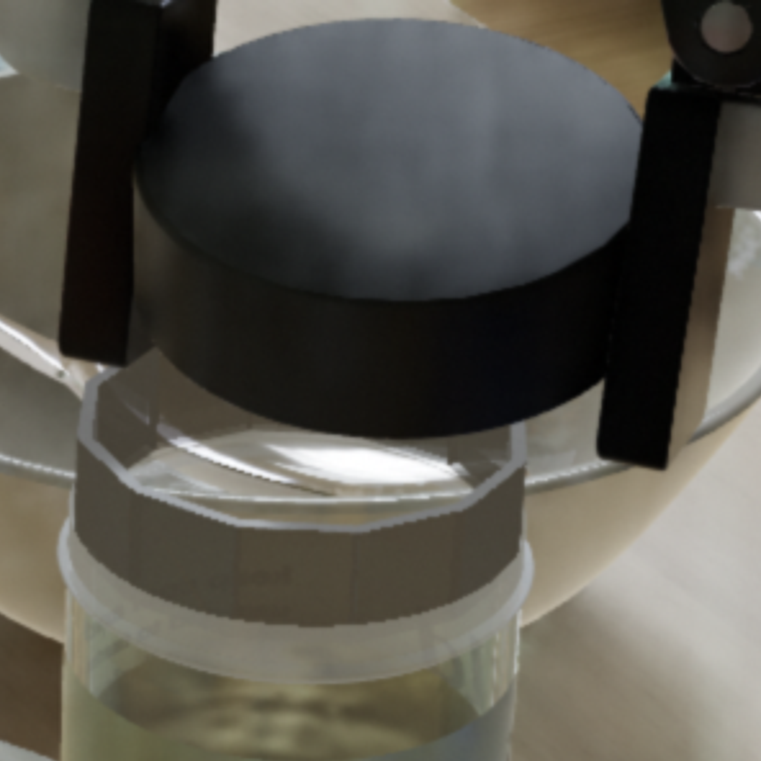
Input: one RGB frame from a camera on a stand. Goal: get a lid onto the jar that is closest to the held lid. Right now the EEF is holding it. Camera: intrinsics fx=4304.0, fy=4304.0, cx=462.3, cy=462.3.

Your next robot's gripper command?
Swing the lid's rear end 2 degrees right and 9 degrees to the far side, pivoting on its bottom. Move the lid 8 mm left and 4 mm to the near side. Then slide it straight on.
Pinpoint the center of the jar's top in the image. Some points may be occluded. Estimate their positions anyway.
[303, 421]
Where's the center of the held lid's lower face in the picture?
[393, 284]
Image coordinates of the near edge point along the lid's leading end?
[387, 441]
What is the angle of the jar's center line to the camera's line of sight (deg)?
62
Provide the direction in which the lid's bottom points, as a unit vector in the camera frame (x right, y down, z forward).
[-0.03, 0.80, 0.60]
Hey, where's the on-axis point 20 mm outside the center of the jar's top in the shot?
[313, 238]
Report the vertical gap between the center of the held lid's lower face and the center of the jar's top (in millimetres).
13
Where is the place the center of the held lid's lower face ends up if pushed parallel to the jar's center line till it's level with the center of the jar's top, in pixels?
[385, 405]
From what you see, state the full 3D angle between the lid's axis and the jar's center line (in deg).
9
